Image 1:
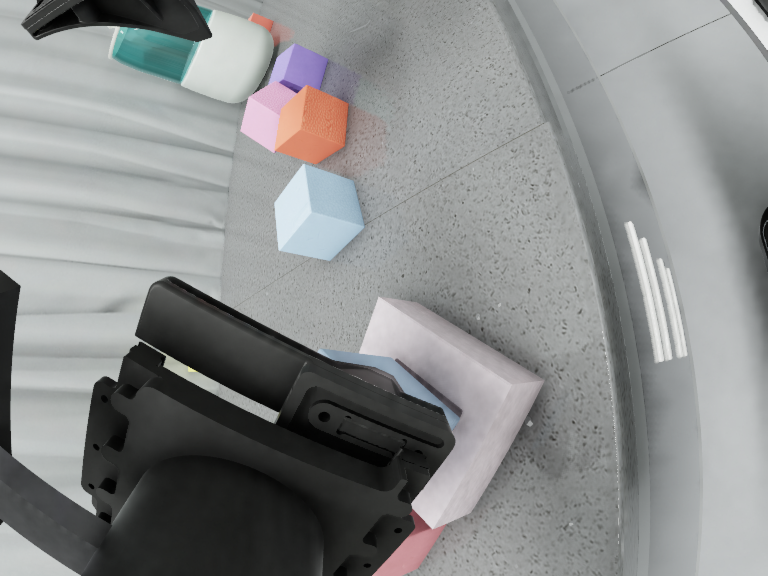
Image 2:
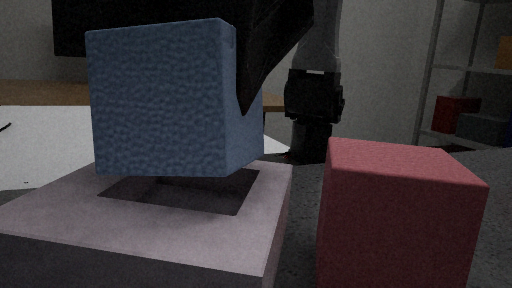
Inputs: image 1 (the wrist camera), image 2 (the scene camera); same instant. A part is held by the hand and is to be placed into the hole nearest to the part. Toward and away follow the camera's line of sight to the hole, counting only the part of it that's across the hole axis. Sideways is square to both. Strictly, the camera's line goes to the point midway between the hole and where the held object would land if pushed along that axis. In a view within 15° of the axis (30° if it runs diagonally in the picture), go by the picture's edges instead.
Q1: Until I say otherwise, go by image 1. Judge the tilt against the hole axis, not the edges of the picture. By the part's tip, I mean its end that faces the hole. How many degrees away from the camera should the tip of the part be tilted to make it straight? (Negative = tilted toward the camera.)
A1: -11°

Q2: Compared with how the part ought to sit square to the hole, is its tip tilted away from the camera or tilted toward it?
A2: Away from the camera

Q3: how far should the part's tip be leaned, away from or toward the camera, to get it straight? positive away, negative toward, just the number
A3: -11°

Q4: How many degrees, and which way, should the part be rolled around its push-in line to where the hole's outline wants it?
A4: 5° counterclockwise.

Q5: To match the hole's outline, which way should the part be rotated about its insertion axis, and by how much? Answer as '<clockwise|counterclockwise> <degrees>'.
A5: counterclockwise 5
